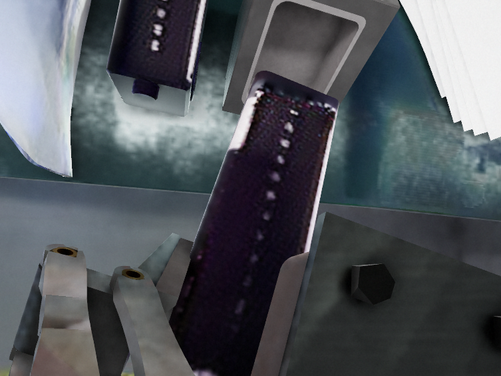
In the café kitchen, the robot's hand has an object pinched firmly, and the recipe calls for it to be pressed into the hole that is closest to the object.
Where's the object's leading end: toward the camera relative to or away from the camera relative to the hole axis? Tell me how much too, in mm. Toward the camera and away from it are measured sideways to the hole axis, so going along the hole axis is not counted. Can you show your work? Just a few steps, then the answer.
Leading end at (280, 119), hole at (296, 66)
Gap along the axis ≈ 27.9 mm
Pushed straight in, it lands at (279, 91)
Its miss has a component of 23.1 px away from the camera
Scale that way ≈ 1.3 px/mm
Offset = 23.1 / 1.3 = 17.8 mm
So: away, 17.8 mm
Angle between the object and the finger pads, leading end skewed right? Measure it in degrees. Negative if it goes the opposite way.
0
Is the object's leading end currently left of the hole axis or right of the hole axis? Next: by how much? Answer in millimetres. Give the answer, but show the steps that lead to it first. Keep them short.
Leading end at (280, 119), hole at (296, 66)
Gap along the axis ≈ 27.9 mm
Pushed straight in, it lands at (279, 91)
Its miss has a component of 18.1 px left
Scale that way ≈ 1.55 px/mm
Offset = 18.1 / 1.55 = 11.7 mm
So: left, 11.7 mm
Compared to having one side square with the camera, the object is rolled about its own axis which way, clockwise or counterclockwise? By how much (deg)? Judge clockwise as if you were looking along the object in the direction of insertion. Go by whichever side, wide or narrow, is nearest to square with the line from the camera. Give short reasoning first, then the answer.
Across its leading end, its midline runs from (244, 105) to (314, 133)
Square to the camera, that would run from (244, 109) to (316, 130)
So it's rolled about 8° clockwise
So: clockwise, 8°
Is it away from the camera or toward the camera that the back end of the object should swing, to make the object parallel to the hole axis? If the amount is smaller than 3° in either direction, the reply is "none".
toward
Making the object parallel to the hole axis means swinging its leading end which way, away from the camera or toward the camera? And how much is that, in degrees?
away, 7°
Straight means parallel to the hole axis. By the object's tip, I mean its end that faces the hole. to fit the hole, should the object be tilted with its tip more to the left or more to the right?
left
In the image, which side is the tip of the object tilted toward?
Right
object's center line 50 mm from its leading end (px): (259, 187)
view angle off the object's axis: 51°
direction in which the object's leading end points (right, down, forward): [0.26, -0.85, 0.45]
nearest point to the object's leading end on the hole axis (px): (298, 95)
